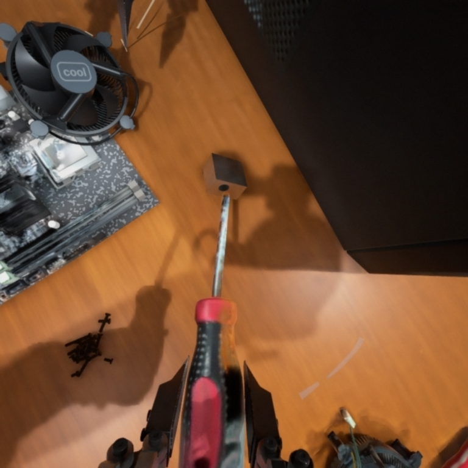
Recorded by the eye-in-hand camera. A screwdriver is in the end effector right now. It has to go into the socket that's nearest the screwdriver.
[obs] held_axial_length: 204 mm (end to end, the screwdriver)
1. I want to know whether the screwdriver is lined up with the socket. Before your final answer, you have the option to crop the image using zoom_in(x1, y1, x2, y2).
zoom_in(160, 120, 260, 220)
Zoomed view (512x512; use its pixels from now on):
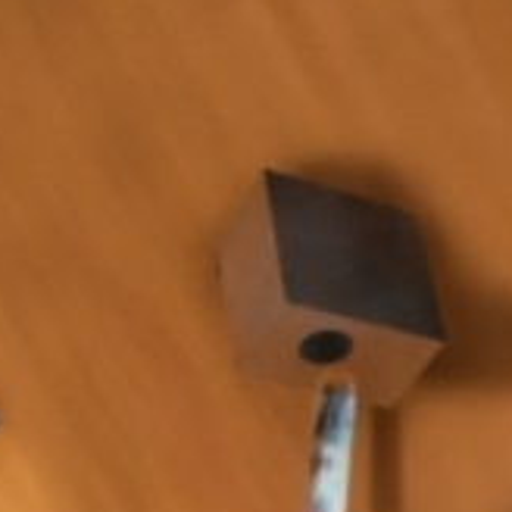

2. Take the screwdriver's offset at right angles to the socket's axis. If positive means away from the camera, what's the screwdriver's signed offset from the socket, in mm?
-14 mm

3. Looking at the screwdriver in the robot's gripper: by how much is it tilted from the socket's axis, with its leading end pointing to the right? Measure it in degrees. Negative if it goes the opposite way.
+10

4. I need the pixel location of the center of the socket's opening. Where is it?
(325, 347)

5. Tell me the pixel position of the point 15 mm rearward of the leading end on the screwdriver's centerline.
(333, 450)

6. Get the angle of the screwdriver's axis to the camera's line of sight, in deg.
55

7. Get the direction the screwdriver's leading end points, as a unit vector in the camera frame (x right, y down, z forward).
[0.02, -0.89, 0.45]

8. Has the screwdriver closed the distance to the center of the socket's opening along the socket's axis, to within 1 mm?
No

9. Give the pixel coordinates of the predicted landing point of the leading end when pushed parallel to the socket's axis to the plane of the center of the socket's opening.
(322, 298)

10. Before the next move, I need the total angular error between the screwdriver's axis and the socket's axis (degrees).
11
